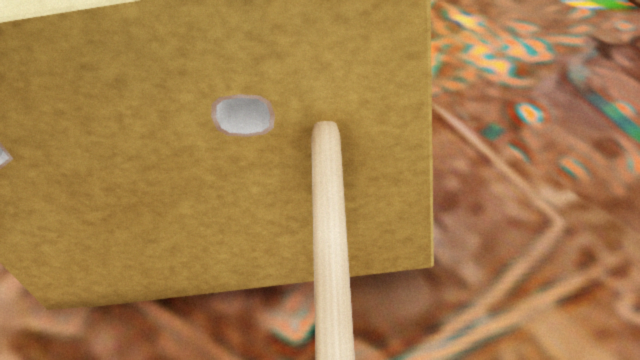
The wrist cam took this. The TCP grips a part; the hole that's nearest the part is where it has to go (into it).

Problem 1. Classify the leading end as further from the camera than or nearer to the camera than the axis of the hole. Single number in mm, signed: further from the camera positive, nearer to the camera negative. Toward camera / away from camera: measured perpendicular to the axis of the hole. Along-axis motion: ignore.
+2
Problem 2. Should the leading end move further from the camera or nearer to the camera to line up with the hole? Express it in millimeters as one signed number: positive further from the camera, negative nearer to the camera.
-2
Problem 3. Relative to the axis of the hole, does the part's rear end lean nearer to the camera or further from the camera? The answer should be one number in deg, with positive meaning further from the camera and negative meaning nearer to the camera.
0
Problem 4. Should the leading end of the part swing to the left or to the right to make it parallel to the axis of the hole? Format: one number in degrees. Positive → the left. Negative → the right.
+1
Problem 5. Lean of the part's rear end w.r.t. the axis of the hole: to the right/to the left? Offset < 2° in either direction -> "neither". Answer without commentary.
neither
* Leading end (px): [325, 128]
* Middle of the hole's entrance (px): [243, 116]
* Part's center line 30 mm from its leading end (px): [331, 267]
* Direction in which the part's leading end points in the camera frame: [-0.02, -0.75, 0.66]
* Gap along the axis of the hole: 1 mm
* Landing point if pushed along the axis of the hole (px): [325, 124]
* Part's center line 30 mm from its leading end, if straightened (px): [335, 267]
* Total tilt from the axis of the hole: 1°
